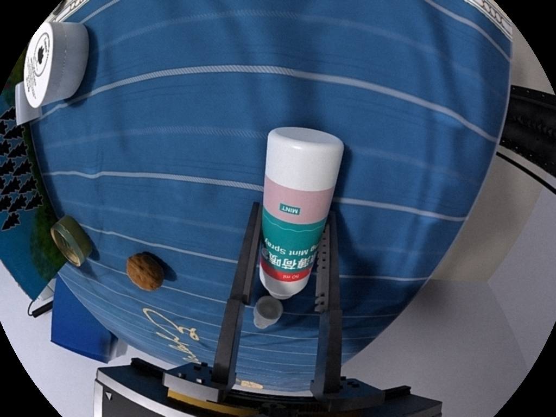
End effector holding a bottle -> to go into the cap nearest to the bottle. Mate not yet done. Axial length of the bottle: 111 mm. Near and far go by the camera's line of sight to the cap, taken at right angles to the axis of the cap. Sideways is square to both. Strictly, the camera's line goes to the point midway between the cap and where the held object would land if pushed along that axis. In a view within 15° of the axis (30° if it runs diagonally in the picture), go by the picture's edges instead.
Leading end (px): (281,287)
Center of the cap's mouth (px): (269,307)
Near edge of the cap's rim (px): (264,316)
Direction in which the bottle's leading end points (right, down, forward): [-0.09, 0.83, 0.55]
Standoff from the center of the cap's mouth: 35 mm
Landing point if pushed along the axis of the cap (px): (269,308)

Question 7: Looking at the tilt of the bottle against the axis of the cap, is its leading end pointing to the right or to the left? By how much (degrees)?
Right, 11°

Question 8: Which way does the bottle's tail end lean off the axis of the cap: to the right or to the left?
Left
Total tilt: 12°
